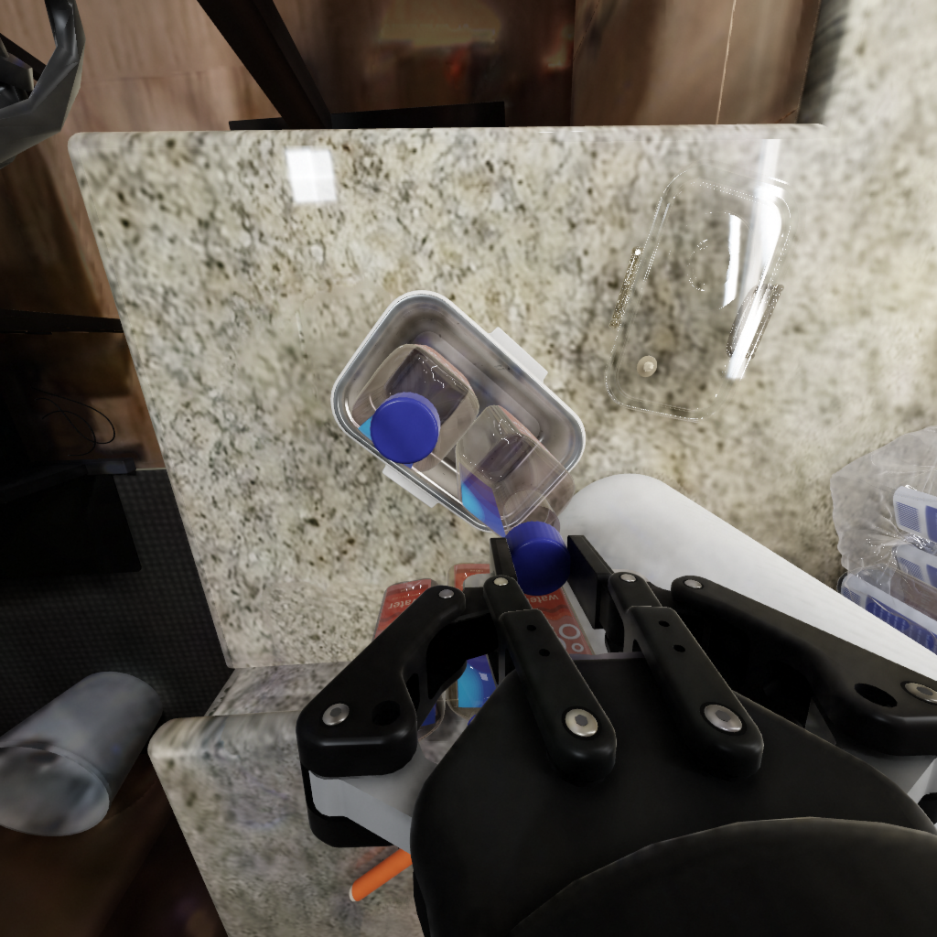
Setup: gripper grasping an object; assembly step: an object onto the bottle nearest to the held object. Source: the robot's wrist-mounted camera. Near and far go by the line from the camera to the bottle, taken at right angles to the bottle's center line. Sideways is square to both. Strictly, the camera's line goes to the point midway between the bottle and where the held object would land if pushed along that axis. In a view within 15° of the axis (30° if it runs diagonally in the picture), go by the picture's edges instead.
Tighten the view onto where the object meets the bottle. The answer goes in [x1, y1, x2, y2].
[450, 490, 570, 610]
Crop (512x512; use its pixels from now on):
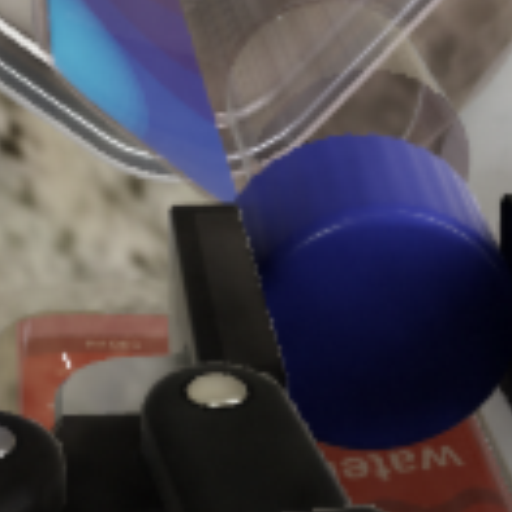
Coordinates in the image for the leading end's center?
[351, 255]
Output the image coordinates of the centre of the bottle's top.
[360, 170]
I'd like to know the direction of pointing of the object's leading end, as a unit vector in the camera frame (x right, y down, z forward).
[-0.02, -0.31, 0.95]
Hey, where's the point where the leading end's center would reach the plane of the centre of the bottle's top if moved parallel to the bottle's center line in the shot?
[343, 234]
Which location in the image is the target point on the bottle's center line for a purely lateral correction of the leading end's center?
[369, 189]
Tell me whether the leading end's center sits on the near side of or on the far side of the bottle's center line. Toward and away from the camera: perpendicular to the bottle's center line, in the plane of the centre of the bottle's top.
far side
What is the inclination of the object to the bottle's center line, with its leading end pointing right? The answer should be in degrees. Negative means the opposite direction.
2
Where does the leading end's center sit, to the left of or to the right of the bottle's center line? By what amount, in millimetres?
left, 4.8 mm
